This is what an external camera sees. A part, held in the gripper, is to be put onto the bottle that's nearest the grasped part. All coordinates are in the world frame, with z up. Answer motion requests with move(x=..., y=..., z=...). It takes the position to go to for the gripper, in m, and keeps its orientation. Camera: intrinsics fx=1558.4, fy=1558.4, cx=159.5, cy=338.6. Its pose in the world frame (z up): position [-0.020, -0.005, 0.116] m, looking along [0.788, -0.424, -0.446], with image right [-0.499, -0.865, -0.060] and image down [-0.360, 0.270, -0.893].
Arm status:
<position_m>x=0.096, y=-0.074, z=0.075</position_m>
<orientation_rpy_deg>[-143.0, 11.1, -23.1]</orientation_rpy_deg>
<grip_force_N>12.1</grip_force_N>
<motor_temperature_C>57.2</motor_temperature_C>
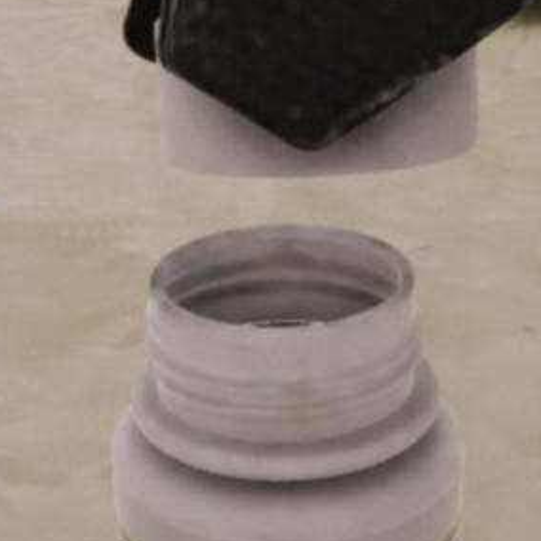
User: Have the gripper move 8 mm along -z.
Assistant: move(x=0.096, y=-0.074, z=0.067)
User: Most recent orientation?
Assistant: [-143.0, 11.1, -23.1]
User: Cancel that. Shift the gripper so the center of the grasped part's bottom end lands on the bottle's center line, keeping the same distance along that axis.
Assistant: move(x=0.095, y=-0.069, z=0.075)
